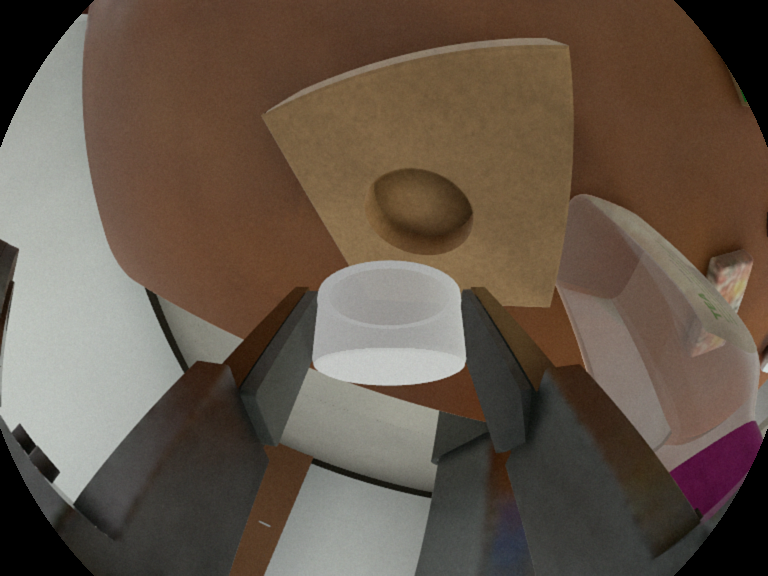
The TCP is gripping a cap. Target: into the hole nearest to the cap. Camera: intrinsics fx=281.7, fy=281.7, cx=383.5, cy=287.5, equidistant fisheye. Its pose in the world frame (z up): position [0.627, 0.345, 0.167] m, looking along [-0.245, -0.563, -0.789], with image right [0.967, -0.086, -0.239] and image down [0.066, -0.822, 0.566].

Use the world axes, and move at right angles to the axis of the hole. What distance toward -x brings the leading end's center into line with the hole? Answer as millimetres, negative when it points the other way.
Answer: -0.1

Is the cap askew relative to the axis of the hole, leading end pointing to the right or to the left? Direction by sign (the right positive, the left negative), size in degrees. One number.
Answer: -16

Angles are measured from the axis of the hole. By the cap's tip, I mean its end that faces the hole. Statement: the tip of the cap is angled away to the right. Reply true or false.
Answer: false

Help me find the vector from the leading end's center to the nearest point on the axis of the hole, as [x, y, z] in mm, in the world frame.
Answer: [0.1, 0.0, 0.0]

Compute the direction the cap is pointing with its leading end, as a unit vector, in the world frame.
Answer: [-0.17, 0.42, -0.89]

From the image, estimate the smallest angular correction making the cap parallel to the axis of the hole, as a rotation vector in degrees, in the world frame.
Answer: [-7, -14, -5]

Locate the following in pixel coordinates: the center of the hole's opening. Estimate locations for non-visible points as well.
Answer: (417, 216)

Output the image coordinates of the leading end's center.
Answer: (389, 302)

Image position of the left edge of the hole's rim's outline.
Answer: (364, 200)

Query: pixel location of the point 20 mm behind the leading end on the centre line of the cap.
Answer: (389, 371)

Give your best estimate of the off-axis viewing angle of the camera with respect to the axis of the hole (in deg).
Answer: 41°

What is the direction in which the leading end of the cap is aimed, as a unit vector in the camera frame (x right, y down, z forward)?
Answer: [0.01, -0.86, 0.50]

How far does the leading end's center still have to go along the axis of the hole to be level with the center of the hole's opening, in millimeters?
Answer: 38.1 mm

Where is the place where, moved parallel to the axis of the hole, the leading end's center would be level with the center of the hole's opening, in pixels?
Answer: (417, 216)
